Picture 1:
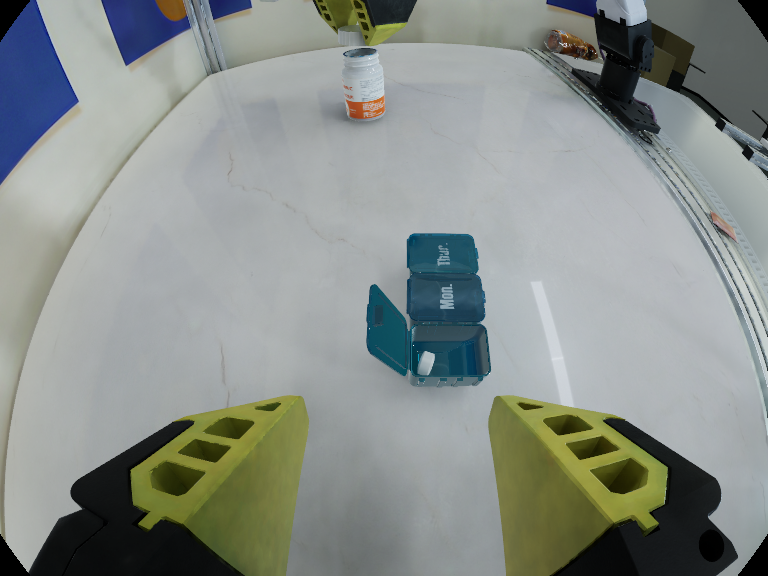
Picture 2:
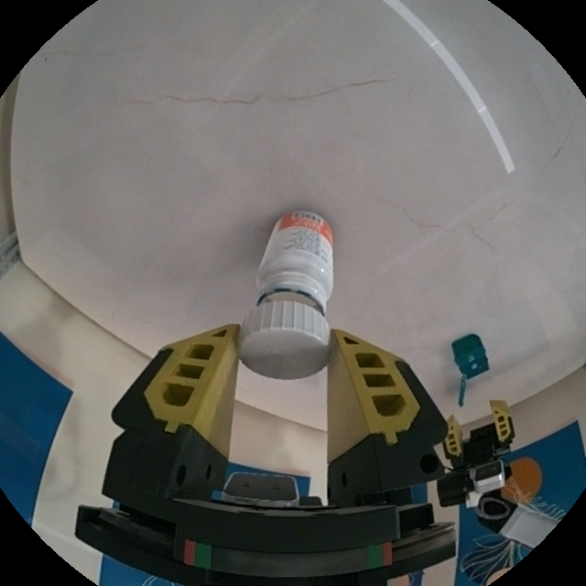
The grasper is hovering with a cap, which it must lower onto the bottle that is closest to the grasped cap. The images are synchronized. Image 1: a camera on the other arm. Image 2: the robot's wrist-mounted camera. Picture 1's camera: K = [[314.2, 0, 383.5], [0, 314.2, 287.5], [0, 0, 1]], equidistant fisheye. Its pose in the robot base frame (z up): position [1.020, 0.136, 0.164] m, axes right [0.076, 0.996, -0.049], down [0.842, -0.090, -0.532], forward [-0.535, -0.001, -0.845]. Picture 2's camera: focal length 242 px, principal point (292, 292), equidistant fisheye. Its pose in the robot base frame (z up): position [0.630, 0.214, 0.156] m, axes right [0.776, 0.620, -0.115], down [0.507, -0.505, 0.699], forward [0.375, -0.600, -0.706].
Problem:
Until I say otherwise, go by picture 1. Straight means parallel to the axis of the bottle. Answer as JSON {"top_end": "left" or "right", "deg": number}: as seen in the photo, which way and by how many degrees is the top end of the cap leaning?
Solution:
{"top_end": "right", "deg": 5.7}
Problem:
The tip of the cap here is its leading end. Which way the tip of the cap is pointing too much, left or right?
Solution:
It points too much to the left.
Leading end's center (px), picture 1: (359, 41)
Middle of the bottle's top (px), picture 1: (360, 51)
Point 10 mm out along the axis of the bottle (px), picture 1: (359, 43)
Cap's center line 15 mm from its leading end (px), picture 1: (359, 28)
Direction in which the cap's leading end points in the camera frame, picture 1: [-0.05, 0.51, 0.86]
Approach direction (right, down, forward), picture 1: [0.05, 0.53, 0.85]
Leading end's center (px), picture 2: (285, 332)
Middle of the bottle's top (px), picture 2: (289, 314)
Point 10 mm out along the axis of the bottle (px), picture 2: (286, 329)
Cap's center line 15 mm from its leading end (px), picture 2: (283, 358)
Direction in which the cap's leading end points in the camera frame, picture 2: [0.03, -0.66, 0.75]
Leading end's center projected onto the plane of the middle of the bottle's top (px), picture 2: (288, 313)
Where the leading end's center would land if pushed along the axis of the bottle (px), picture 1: (360, 51)
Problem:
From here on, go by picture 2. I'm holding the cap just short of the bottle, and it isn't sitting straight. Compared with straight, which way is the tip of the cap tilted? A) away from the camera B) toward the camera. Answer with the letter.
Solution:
A
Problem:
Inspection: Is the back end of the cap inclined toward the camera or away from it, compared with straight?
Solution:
The back end is inclined 3.9° toward the camera.
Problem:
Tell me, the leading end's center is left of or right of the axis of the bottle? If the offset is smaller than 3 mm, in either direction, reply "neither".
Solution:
neither
